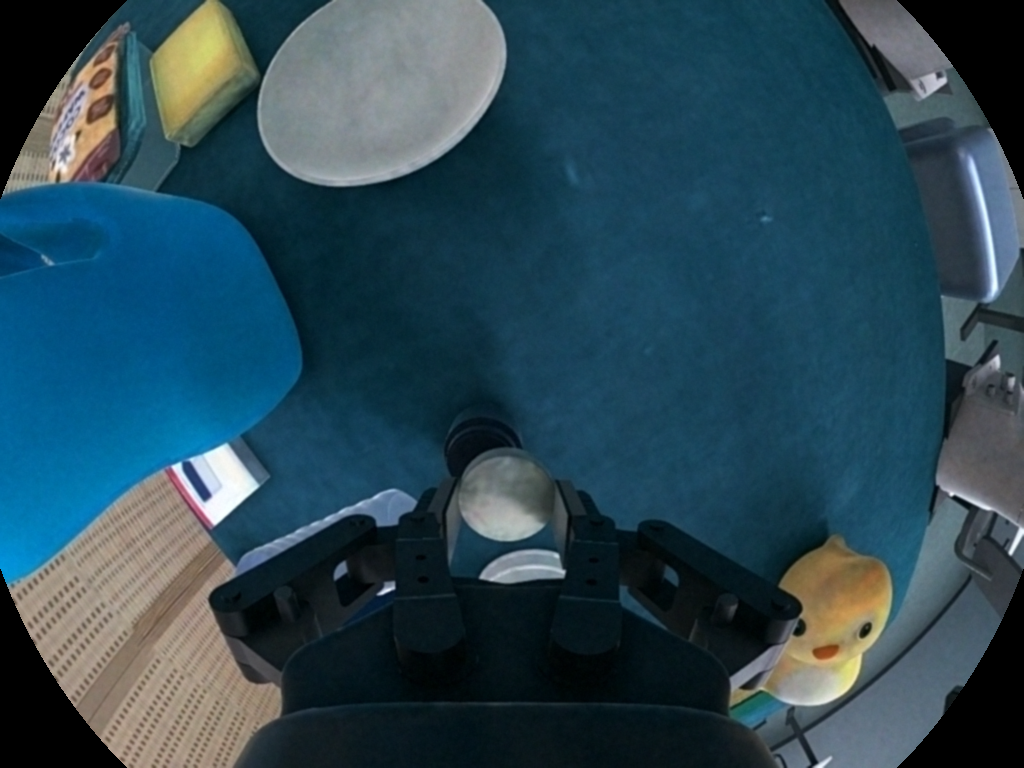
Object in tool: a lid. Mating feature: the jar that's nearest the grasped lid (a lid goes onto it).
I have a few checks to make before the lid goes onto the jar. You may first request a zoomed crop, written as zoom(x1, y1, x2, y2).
zoom(430, 370, 620, 560)
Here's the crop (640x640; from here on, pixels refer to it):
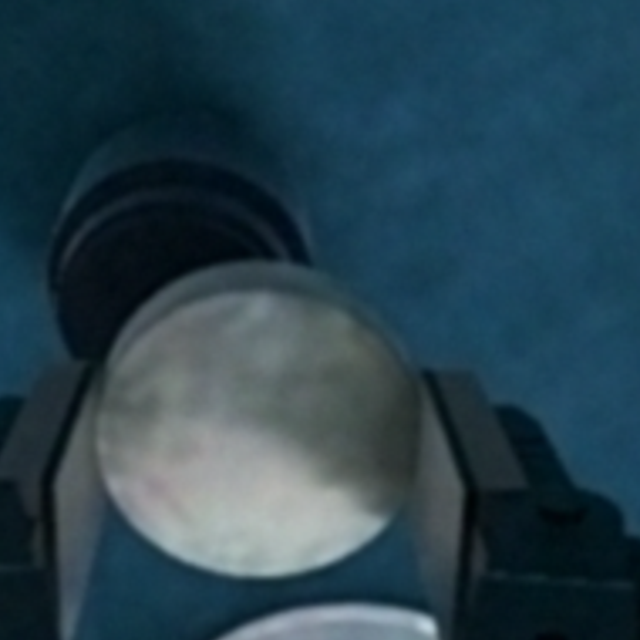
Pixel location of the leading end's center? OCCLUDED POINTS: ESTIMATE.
[259, 405]
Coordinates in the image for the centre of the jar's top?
[174, 319]
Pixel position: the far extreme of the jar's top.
[169, 422]
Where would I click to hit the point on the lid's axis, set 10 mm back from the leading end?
[258, 442]
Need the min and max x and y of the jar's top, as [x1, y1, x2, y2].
[55, 208, 295, 421]
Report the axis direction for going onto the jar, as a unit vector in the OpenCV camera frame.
[-0.01, -0.26, 0.97]
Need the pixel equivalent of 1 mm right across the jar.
7.1
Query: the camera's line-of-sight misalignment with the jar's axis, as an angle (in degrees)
28°
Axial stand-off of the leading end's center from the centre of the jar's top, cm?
2.0 cm
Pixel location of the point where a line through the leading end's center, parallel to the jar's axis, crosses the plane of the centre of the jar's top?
[259, 332]
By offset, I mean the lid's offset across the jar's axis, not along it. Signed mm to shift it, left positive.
12 mm
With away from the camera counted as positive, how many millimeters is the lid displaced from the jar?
1 mm
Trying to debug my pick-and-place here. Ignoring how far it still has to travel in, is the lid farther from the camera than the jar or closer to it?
Farther
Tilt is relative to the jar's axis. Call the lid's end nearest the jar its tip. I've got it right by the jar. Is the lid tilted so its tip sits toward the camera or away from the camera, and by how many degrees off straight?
Tip away from the camera, 4°
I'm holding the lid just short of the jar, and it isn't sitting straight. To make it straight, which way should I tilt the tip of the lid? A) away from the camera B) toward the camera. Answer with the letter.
B
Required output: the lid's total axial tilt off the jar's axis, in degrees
4°
